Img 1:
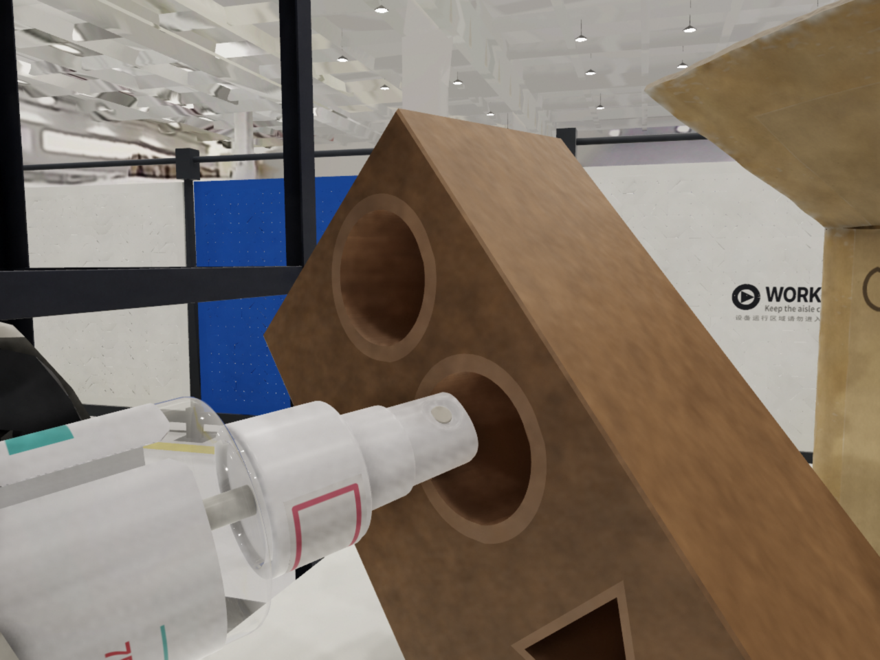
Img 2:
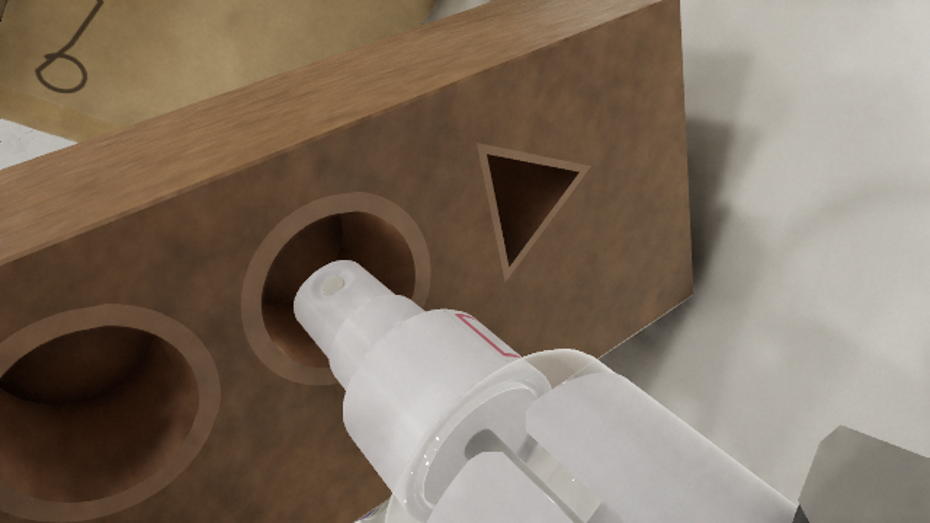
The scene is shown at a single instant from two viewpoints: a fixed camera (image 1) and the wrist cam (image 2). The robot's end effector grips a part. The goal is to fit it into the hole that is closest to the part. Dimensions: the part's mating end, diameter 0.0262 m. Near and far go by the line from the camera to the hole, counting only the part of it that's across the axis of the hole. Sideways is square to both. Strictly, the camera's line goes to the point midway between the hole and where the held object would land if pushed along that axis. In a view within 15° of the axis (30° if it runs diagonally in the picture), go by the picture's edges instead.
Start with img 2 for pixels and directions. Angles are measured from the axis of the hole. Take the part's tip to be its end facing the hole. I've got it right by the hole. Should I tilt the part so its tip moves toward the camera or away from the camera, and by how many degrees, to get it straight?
Tip away from the camera, 11°
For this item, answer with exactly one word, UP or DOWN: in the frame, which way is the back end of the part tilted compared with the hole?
DOWN
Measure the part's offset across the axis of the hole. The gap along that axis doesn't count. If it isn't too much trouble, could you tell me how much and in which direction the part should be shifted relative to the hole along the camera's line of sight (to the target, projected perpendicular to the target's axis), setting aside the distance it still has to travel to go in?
4.9 mm away from the camera
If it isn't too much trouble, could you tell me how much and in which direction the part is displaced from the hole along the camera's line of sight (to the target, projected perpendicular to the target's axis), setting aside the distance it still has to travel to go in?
4.9 mm toward the camera
